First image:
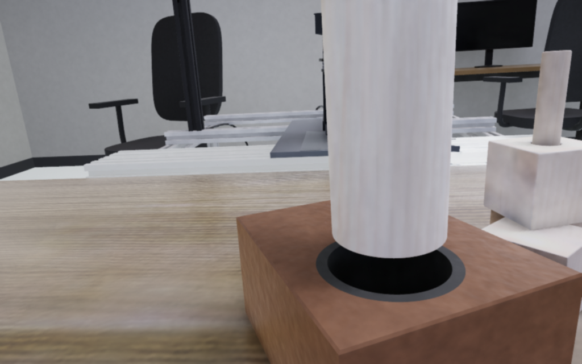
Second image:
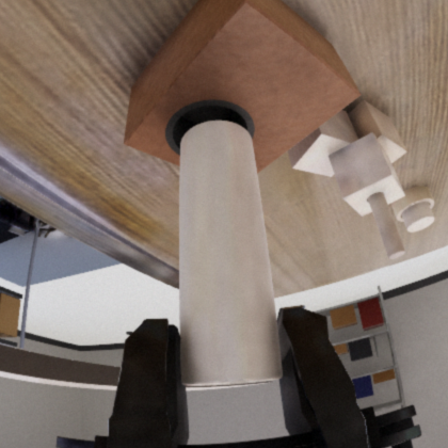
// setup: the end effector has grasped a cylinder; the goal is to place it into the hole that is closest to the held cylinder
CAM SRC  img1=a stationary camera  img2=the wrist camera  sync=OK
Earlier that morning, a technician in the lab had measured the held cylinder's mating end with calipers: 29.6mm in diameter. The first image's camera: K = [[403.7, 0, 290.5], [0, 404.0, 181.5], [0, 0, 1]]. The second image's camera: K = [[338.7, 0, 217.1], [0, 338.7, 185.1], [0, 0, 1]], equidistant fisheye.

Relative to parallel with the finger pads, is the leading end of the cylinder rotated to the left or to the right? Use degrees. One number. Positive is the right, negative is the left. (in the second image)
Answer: 1
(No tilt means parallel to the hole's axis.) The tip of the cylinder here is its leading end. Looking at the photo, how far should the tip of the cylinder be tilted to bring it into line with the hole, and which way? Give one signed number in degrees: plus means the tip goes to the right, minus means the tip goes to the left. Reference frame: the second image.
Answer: -2°
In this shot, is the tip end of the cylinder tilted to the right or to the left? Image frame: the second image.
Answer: It's tilted to the right.
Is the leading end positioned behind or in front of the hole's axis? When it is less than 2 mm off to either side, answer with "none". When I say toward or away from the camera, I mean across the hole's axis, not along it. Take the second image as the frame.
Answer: none
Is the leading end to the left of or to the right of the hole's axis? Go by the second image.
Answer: right
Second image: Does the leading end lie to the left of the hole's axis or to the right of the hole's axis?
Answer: right
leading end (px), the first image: (387, 232)
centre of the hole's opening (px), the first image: (387, 261)
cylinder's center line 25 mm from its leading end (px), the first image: (387, 139)
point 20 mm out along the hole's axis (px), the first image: (388, 190)
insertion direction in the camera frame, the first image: [0.06, 0.96, 0.27]
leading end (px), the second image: (216, 145)
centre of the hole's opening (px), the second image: (210, 133)
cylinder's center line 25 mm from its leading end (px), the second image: (220, 196)
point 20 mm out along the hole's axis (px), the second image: (213, 170)
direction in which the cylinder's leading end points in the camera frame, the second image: [-0.06, -0.82, 0.57]
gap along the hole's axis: 8 mm
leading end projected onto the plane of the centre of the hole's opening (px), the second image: (214, 132)
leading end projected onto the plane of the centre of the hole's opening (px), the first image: (387, 258)
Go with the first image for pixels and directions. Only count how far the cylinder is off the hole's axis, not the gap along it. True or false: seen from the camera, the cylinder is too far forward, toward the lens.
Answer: False
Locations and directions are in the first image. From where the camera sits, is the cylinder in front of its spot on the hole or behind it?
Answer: behind
